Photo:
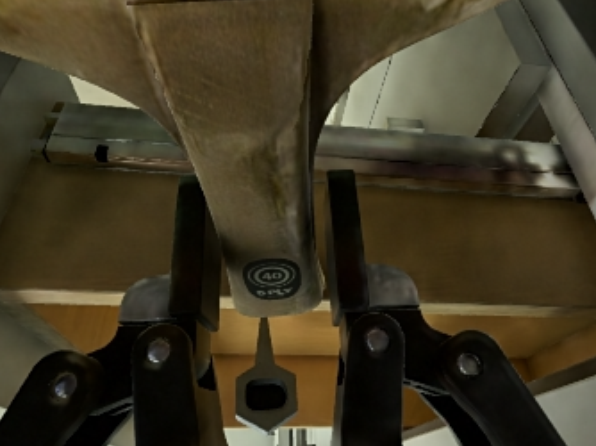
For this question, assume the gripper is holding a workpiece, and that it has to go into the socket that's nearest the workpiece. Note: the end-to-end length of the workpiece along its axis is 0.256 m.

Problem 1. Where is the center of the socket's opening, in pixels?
(266,393)
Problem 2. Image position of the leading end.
(279,287)
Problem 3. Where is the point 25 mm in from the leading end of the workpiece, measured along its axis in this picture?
(274,252)
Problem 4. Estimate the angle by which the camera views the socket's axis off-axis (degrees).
11
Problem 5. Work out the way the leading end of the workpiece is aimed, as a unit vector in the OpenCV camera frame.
[-0.01, 0.52, 0.86]
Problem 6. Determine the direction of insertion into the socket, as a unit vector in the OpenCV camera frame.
[-0.11, 0.52, 0.85]
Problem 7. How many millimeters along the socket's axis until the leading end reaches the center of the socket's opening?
Unclear from nearly end-on: about 186 to 221 mm. A look from the side would settle it.
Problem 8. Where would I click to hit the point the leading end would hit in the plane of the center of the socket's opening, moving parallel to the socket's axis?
(269,399)
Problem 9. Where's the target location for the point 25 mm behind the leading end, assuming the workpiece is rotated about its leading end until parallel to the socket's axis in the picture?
(282,252)
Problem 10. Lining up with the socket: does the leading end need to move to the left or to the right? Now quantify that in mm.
2.5 mm left
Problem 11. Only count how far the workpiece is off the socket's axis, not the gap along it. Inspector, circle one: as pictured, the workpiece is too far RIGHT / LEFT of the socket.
Right
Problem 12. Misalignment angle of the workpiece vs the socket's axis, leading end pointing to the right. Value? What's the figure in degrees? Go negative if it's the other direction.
6
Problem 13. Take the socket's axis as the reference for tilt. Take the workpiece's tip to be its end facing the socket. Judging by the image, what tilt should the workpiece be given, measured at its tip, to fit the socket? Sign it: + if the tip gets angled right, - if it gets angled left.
-6°
